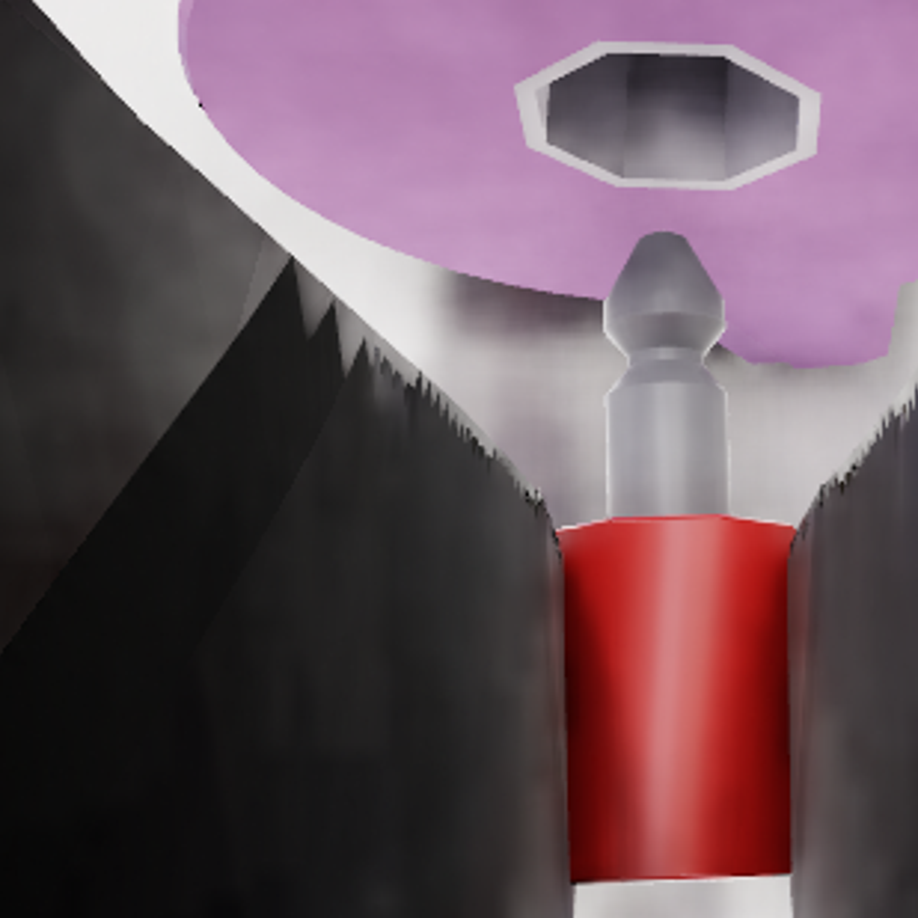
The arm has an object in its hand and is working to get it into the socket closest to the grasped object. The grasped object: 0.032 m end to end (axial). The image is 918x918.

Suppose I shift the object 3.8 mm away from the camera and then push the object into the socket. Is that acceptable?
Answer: Not yet. That move goes the wrong way. Tilt the object's rear end 4 degrees left and 7 degrees toward the camera, pivoting on its leading end. Shift the object 3.8 mm toward the camera. Then push it straight in.
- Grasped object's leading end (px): (662, 236)
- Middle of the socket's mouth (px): (669, 121)
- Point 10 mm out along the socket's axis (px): (661, 311)
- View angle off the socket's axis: 62 degrees
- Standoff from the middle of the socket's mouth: 4.3 mm
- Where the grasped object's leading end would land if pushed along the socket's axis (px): (665, 157)
